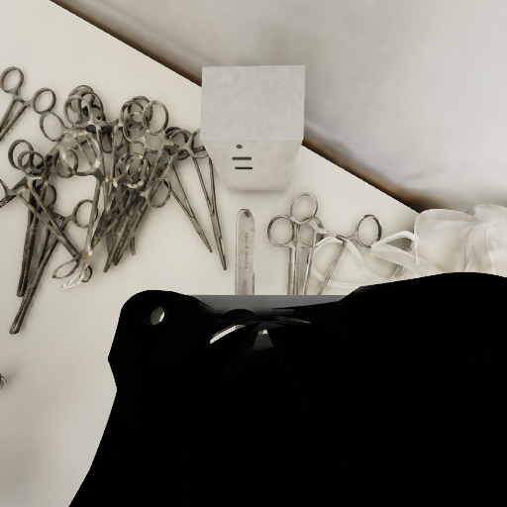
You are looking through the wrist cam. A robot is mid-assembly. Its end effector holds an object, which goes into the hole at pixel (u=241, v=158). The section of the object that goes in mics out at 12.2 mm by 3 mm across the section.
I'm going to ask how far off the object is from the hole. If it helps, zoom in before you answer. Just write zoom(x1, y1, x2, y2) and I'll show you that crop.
zoom(190, 140, 340, 290)
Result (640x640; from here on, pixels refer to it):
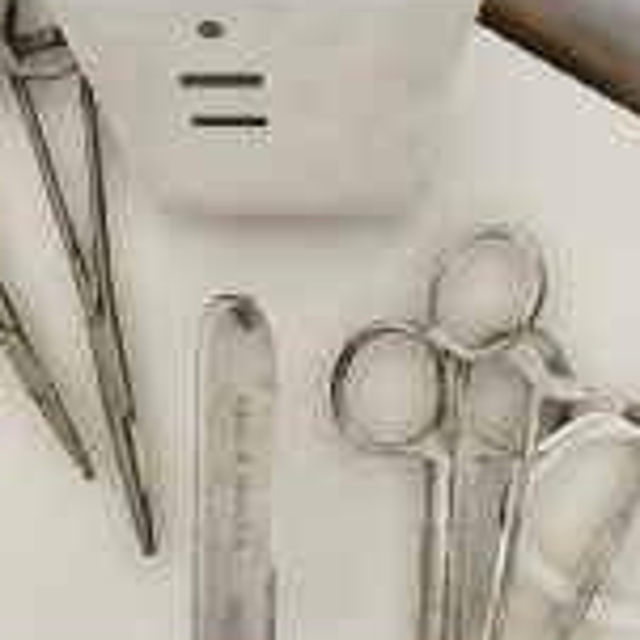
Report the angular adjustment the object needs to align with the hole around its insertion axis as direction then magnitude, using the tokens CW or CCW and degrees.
CCW 18
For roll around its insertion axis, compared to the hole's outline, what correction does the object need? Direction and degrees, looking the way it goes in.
Counterclockwise 18°
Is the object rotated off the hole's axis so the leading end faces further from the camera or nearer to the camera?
further
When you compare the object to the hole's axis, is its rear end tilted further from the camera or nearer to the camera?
nearer
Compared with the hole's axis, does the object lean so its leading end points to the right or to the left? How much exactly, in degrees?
1° left
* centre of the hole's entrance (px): [220, 80]
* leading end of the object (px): [238, 297]
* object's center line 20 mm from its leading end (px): [236, 428]
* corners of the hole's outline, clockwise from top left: [175, 73], [262, 73], [263, 87], [179, 87]
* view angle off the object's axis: 71°
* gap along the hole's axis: 34.1 mm
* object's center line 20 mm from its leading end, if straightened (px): [234, 429]
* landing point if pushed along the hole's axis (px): [245, 73]
